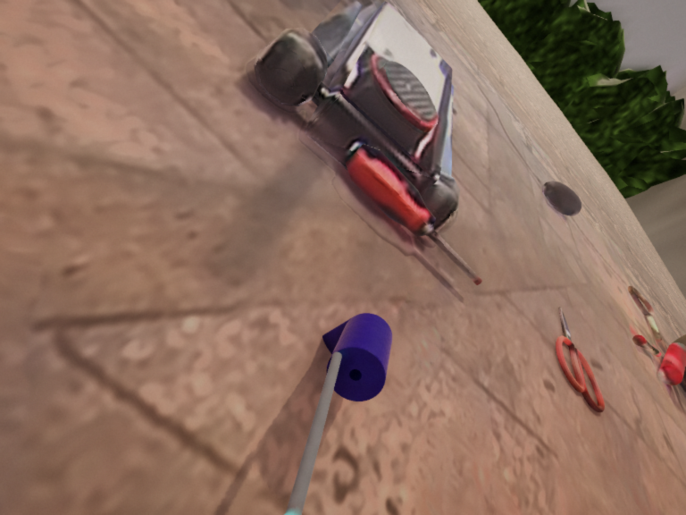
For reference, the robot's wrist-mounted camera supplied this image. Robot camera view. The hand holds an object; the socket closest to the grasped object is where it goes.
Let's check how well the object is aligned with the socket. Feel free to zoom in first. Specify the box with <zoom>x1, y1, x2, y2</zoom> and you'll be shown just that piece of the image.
<zoom>290, 300, 390, 400</zoom>
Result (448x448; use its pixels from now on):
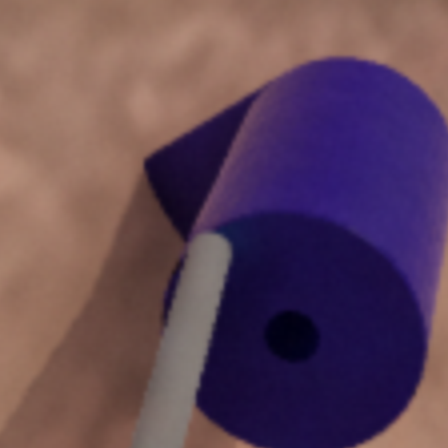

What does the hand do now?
Tilt the object's tail end 5 degrees to the left and 4 degrees nearer to the camera, pivoting on its leading end. Move the object 1.3 cm to the right and 0.8 cm further from the camera. Then slide it straight in.
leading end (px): [210, 250]
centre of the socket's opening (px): [291, 336]
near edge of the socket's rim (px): [301, 313]
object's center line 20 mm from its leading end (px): [183, 349]
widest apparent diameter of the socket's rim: 57 px
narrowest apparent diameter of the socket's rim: 50 px
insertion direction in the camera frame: [0.19, -0.22, 0.96]
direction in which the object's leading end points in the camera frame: [0.14, -0.31, 0.94]
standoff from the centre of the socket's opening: 0.3 cm
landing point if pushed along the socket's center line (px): [215, 240]
